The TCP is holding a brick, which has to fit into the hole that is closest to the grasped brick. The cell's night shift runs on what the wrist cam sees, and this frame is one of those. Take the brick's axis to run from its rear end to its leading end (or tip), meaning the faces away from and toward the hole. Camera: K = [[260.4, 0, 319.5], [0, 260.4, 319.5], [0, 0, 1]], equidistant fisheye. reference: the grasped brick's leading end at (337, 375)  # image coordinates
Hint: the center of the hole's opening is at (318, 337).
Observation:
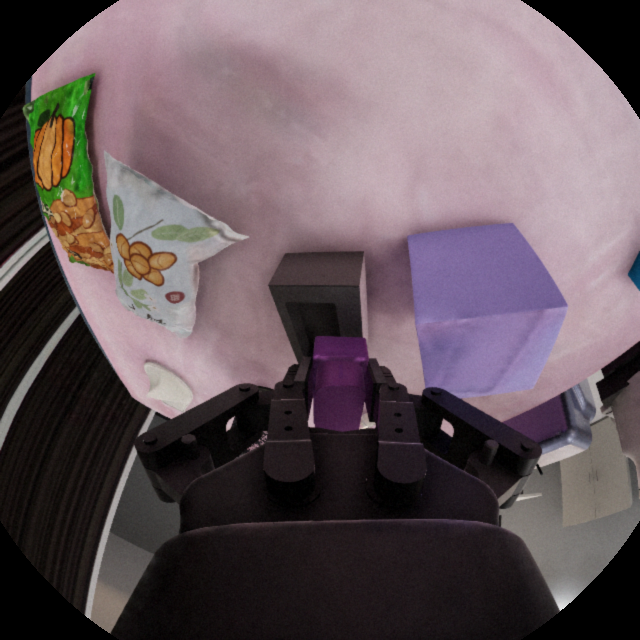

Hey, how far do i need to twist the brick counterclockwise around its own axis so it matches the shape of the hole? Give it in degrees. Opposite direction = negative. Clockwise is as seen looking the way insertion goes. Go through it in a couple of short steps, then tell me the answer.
Across its leading end, its midline runs from (315, 374) to (360, 376)
Matched to the hole, that would run from (315, 377) to (360, 374)
So it's rolled about 8° clockwise
So: 8
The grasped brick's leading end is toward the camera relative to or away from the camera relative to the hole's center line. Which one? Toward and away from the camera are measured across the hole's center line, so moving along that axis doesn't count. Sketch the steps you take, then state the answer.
Leading end at (337, 375), hole at (318, 337)
Gap along the axis ≈ 20.6 mm
Pushed straight in, it lands at (342, 350)
Its miss has a component of 7.7 px away from the camera
Scale that way ≈ 0.86 px/mm
Offset = 7.7 / 0.86 = 9.0 mm
So: Away
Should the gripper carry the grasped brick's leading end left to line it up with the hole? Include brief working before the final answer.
Leading end at (337, 375), hole at (318, 337)
Gap along the axis ≈ 20.6 mm
Pushed straight in, it lands at (342, 350)
Its miss has a component of 27.0 px right
Scale that way ≈ 1.46 px/mm
Offset = 27.0 / 1.46 = 18.5 mm
So: Yes
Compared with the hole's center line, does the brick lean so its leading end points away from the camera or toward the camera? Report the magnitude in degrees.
Away, 18°
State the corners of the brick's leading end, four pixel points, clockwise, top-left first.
(315, 335), (366, 337), (355, 406), (315, 405)
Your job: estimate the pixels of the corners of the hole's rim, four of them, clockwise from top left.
(284, 302), (335, 303), (344, 365), (305, 361)
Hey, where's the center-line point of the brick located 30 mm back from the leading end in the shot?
(337, 411)
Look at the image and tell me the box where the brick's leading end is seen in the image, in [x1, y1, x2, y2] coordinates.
[315, 335, 366, 406]
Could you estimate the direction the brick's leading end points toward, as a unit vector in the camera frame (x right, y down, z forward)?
[0.05, -0.52, 0.85]
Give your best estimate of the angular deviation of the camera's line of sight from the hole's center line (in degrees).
53°
